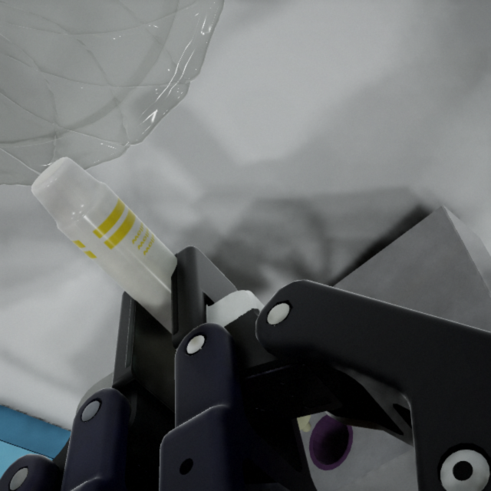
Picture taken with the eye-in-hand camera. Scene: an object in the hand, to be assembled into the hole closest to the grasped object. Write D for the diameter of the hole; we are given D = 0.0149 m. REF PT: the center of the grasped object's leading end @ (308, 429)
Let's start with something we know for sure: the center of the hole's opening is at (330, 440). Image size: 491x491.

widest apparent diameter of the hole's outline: 48 px
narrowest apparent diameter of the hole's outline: 34 px
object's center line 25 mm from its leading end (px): (264, 385)
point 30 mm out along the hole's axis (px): (262, 409)
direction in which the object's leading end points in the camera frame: [0.57, 0.66, 0.48]
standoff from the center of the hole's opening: 7.4 mm
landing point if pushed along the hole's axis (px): (324, 436)
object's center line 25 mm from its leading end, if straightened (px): (250, 402)
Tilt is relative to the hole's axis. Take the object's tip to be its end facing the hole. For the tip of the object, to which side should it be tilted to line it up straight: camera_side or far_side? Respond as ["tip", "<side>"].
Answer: ["tip", "camera_side"]
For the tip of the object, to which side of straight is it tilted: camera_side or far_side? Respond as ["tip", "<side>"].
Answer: ["tip", "far_side"]
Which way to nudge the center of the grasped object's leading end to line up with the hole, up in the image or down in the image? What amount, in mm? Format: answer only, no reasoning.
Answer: down, 0.3 mm
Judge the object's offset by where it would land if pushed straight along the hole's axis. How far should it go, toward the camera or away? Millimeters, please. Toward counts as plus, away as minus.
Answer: +3.1 mm
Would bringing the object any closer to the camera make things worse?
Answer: No
